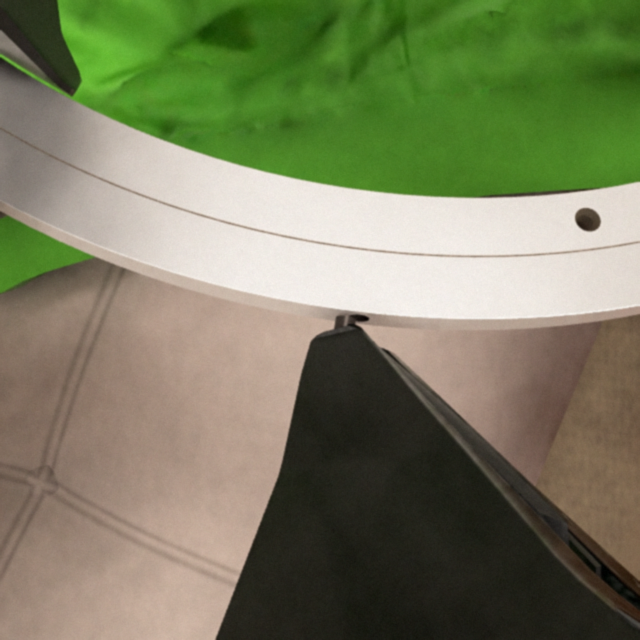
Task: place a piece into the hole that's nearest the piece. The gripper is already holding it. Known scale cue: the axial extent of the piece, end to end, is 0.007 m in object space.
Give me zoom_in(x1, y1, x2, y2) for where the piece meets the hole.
zoom_in(300, 260, 400, 360)
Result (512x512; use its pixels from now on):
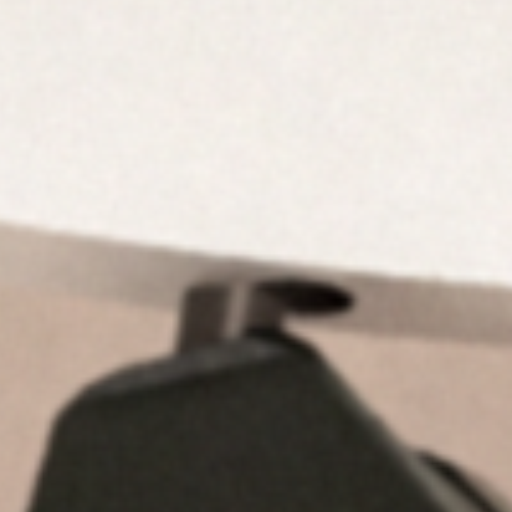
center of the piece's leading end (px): [233, 302]
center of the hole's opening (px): [301, 297]
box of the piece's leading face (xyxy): [181, 283, 286, 320]
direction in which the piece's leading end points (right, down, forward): [0.13, -0.94, 0.32]
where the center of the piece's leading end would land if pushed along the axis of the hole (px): [236, 273]

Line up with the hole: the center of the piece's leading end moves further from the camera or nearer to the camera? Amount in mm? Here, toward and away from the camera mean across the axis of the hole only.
further, 2.2 mm
